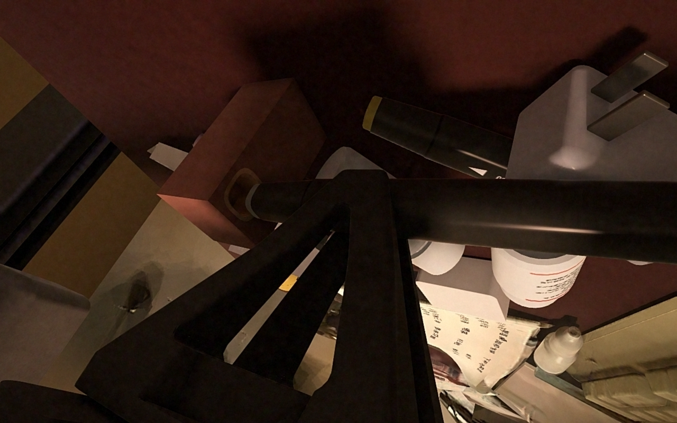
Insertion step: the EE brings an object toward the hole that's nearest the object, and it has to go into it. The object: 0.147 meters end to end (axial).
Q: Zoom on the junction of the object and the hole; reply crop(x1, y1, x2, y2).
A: crop(200, 150, 310, 260)
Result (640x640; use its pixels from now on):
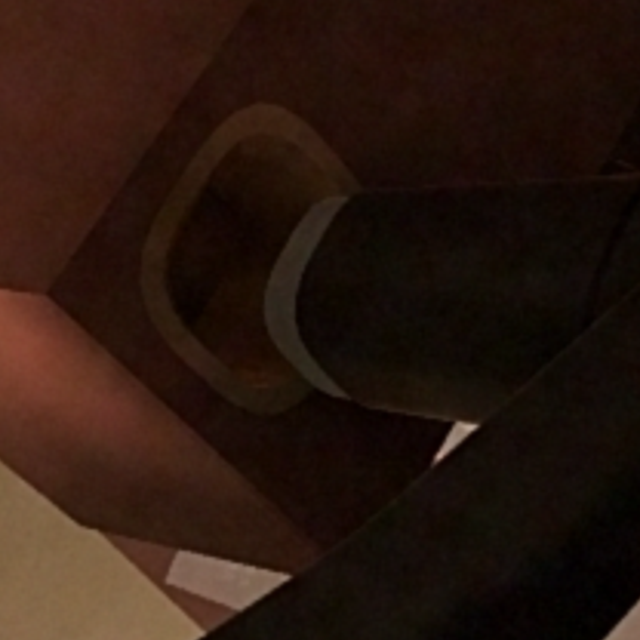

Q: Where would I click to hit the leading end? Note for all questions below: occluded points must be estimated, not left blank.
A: (330, 297)

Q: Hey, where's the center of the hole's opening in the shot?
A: (268, 260)

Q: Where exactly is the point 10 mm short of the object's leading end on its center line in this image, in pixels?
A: (456, 304)

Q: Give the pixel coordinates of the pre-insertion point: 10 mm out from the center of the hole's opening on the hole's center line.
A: (385, 274)

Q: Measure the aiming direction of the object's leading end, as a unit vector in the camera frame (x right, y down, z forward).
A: [-0.87, -0.06, 0.50]

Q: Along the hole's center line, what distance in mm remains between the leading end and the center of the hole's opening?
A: 3.0 mm

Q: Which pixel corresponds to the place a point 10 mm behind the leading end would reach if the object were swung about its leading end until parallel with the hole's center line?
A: (449, 312)

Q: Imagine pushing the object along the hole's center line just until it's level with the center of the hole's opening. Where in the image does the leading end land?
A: (296, 293)

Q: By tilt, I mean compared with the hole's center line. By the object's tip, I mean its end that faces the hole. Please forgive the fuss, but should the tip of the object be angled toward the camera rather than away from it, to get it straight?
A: No

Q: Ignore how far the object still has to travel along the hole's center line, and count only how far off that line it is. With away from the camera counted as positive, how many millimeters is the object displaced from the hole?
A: 2.6 mm

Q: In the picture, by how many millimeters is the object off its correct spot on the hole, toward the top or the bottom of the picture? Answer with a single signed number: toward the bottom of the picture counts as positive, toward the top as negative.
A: +1.8 mm

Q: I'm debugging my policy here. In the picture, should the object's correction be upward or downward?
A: Upward

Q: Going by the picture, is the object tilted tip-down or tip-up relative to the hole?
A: tip-down
